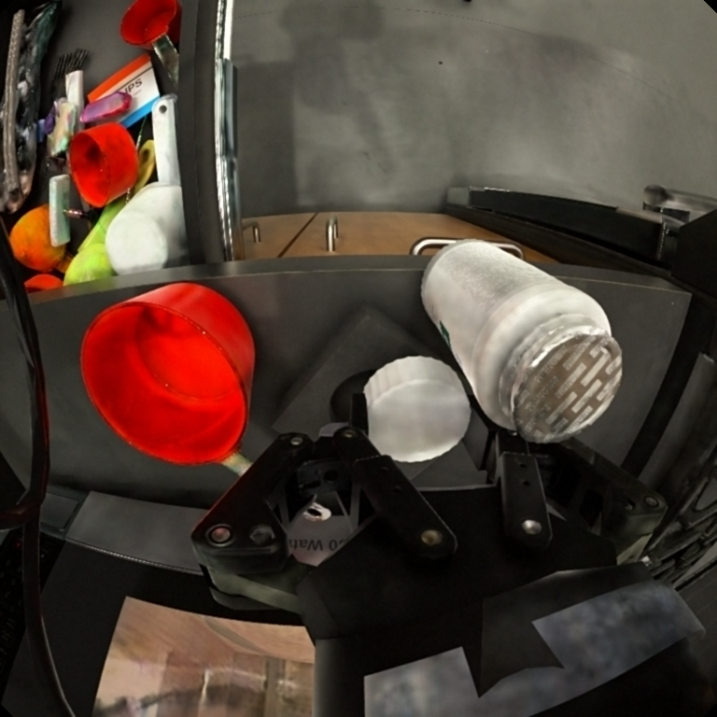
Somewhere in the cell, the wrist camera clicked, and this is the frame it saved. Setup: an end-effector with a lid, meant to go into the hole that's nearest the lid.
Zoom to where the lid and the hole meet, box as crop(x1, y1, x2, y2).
crop(290, 180, 580, 470)
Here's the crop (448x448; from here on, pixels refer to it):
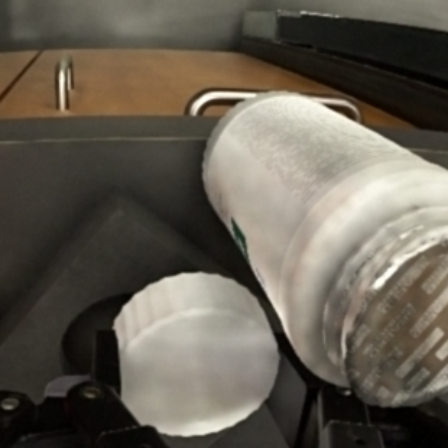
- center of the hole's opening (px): (133, 355)
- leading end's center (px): (189, 341)
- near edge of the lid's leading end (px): (177, 273)
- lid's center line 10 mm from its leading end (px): (194, 360)
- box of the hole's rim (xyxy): [59, 292, 206, 408]
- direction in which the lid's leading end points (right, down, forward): [-0.02, -0.50, 0.86]
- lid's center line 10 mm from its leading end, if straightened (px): (194, 360)
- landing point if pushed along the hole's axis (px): (182, 318)

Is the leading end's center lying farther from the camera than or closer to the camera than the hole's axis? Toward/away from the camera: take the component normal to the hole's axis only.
closer

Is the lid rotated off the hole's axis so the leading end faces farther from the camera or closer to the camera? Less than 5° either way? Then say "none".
none
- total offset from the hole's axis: 22.4 mm
